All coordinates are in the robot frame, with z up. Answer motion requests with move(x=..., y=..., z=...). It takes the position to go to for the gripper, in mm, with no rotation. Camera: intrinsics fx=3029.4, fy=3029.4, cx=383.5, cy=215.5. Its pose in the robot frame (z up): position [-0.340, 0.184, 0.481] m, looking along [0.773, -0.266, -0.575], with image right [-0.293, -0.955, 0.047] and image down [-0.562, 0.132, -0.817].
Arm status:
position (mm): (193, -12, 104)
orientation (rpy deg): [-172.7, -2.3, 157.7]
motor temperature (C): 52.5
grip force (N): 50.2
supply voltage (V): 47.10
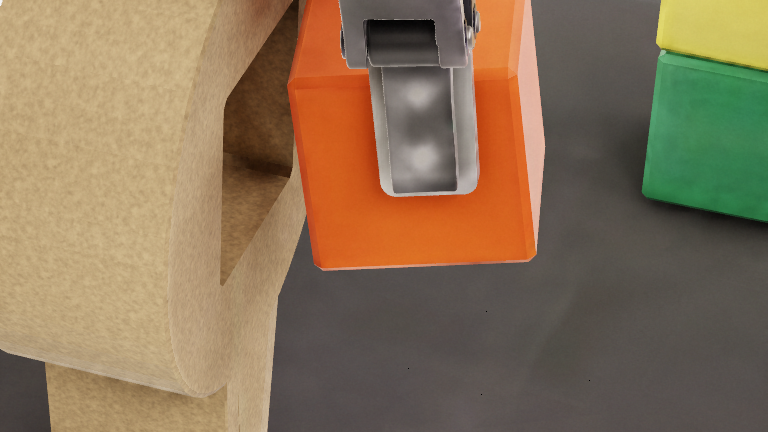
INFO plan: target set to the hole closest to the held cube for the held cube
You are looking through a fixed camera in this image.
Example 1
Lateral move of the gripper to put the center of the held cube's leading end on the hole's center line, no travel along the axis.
move(x=193, y=-12, z=97)
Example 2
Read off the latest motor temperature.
52.5 C
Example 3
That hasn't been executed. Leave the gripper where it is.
move(x=193, y=-12, z=104)
